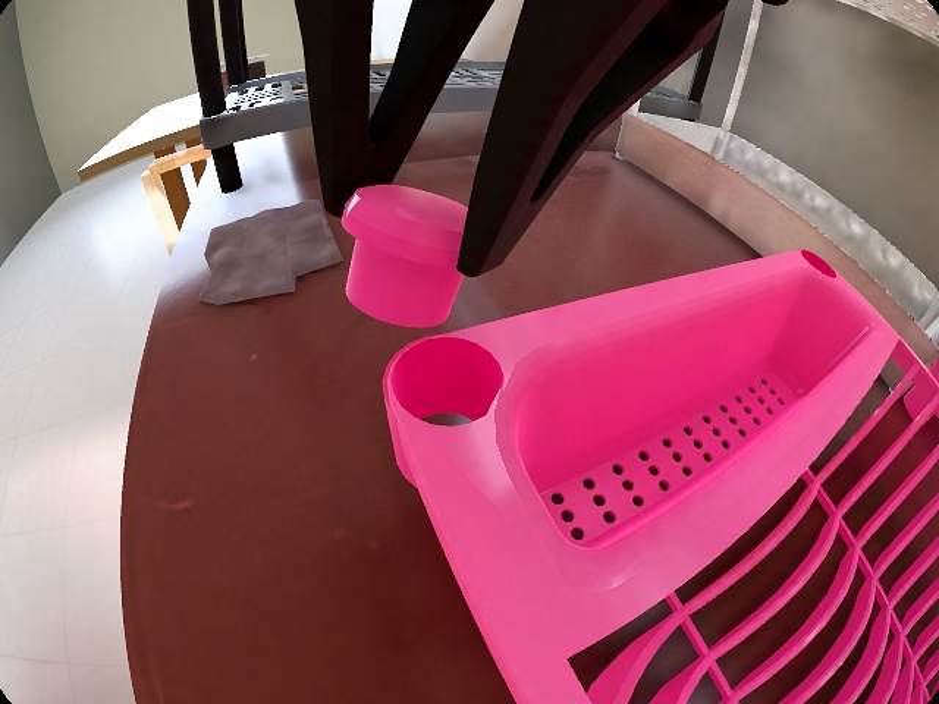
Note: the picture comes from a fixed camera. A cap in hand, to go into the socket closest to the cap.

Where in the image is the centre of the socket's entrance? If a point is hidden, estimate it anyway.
[448, 377]

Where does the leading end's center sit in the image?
[397, 299]

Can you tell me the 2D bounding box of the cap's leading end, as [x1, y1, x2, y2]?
[345, 276, 448, 327]

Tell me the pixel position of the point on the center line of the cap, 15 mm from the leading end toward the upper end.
[417, 231]

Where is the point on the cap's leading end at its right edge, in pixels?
[448, 312]

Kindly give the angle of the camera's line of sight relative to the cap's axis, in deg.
66

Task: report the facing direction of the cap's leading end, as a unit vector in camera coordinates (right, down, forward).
[-0.32, 0.82, 0.47]

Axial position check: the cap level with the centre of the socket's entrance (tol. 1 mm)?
no

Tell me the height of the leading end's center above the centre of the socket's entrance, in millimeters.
12.2

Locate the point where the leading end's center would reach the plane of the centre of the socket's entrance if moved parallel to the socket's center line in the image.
[401, 340]

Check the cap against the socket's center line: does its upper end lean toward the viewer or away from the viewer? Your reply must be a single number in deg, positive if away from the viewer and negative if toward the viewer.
+15

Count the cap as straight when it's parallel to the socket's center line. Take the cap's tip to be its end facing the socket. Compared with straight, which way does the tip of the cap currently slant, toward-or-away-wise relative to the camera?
Toward the camera

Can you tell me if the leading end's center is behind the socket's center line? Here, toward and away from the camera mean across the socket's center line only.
yes

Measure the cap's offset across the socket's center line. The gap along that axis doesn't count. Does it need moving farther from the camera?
No.

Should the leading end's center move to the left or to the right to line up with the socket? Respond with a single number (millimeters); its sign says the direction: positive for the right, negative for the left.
+10.0

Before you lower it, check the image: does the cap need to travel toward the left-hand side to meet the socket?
No

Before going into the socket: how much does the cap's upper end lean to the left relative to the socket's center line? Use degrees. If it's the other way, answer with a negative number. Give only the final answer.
-17

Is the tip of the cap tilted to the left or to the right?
The tip is tilted to the left.

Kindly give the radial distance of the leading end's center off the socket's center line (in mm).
15.2
